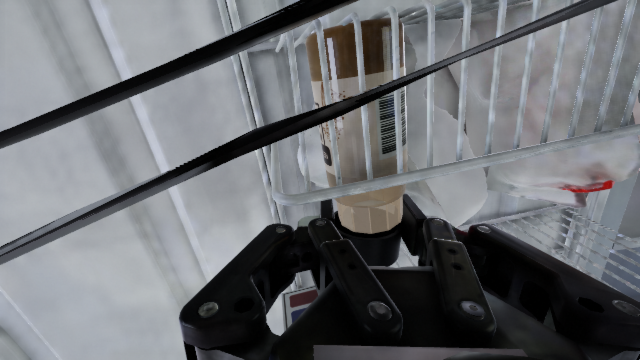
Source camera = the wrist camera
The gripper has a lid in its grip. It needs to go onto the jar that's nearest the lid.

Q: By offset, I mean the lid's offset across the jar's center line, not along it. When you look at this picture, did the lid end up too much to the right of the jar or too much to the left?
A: left

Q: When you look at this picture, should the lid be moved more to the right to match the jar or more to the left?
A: right

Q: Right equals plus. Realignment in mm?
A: 3.3 mm

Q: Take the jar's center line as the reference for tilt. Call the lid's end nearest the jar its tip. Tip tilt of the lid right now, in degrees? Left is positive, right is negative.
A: -7°

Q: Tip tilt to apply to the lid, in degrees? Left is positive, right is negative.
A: +7°

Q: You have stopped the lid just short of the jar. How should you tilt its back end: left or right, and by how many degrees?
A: Right, 7°

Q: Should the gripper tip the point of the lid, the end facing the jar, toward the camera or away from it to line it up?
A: Toward the camera
